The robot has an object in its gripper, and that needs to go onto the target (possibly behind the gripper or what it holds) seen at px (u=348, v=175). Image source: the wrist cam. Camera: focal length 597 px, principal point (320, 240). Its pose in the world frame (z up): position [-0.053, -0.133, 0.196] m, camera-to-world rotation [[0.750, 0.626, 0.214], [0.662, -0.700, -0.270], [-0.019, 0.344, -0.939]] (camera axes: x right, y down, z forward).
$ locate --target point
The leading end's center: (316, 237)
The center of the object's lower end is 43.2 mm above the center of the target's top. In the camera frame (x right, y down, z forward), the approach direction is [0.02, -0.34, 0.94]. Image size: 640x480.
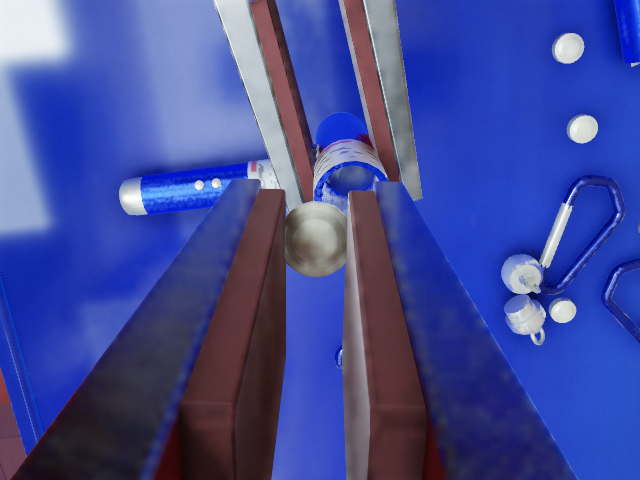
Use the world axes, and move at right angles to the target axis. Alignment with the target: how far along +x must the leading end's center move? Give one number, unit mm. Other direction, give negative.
5.7
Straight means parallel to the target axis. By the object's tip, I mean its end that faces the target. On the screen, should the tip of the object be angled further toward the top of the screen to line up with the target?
Yes
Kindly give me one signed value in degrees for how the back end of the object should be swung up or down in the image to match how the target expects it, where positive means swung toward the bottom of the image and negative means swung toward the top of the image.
+14°
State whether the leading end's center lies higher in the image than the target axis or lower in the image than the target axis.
Higher
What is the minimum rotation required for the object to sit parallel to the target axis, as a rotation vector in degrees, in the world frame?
[10, 9, 0]
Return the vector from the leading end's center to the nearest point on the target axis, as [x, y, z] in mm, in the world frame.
[5.7, 1.1, 0.0]
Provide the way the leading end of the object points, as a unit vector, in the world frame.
[0.16, -0.18, -0.97]
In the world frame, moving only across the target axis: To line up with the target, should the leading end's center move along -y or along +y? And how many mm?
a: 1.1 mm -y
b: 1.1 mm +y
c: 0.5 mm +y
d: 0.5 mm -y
b
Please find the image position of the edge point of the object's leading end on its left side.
(279, 237)
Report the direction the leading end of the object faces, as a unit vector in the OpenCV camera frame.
[0.02, -0.11, 0.99]
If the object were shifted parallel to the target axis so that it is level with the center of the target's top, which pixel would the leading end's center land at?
(322, 160)
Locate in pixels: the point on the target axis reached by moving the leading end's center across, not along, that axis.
(357, 260)
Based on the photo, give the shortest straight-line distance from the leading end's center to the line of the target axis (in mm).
5.9 mm
